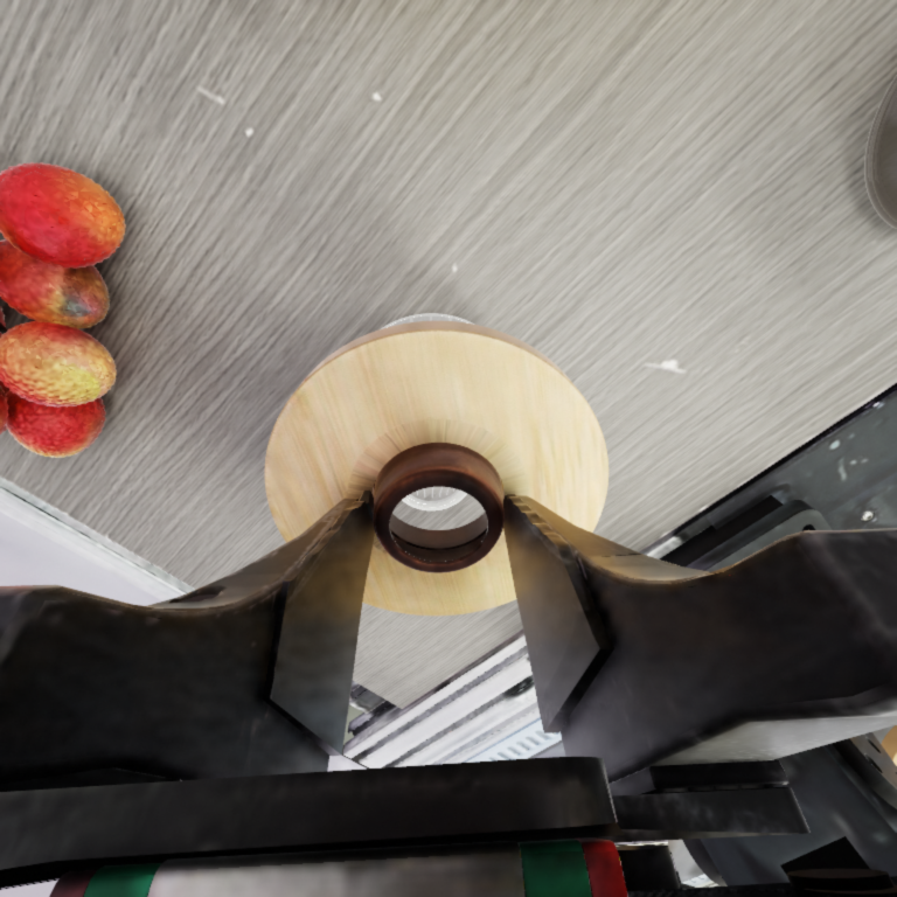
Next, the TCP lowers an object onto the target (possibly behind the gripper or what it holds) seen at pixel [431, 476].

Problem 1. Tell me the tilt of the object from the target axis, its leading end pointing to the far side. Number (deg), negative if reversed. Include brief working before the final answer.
Leading end at (438, 481)
20 mm back along its center line: (438, 513)
If it were straight, that would be at (438, 512)
The difference has a component of 1.8 px to the far side
At about 2.43 px/mm, that's 1.8 / 2.43 = 0.7 mm
Its back end leans asin(0.7 / 20) = 2° that way, so its leading end points to the near side
Answer: -2
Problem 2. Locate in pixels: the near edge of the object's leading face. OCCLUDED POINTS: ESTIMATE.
(439, 319)
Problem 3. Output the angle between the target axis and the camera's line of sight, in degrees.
30°
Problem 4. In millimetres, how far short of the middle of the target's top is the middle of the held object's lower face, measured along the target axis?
3.9 mm
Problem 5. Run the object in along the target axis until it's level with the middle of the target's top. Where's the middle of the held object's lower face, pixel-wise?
(438, 476)
